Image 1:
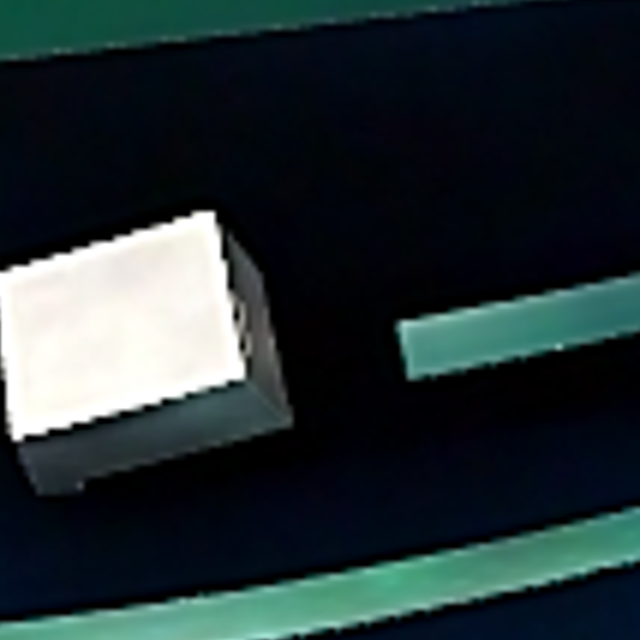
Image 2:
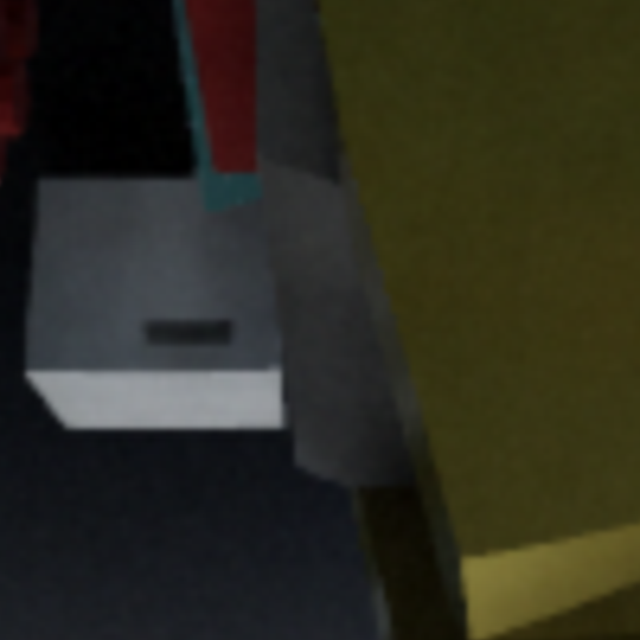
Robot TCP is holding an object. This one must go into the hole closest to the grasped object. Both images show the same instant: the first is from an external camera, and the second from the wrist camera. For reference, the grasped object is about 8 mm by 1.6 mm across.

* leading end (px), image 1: (402, 351)
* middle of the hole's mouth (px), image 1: (243, 325)
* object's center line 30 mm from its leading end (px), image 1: (604, 310)
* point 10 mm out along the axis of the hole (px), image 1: (313, 304)
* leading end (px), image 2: (246, 196)
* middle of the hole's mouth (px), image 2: (186, 332)
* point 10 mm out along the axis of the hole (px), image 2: (179, 309)
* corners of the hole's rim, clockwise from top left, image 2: (140, 321), (232, 320), (232, 343), (139, 344)
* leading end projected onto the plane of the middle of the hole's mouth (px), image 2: (252, 252)
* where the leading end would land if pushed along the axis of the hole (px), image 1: (271, 389)

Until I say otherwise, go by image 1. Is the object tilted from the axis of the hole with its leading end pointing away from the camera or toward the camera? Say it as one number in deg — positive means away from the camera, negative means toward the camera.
-20

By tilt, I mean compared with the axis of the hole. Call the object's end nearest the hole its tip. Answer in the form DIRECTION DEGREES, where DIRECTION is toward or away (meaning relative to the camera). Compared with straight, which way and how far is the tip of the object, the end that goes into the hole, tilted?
toward 20

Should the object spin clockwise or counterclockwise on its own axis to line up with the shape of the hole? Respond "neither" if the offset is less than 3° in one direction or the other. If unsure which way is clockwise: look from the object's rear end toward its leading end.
clockwise

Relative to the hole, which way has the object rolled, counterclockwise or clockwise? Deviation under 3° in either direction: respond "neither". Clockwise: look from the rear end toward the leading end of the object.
counterclockwise

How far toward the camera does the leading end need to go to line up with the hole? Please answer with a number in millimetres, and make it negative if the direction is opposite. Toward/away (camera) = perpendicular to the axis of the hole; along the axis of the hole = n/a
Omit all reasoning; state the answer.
5.5

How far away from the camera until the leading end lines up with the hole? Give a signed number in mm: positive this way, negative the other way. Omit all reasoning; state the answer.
-5.5

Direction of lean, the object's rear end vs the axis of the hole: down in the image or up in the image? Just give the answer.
down
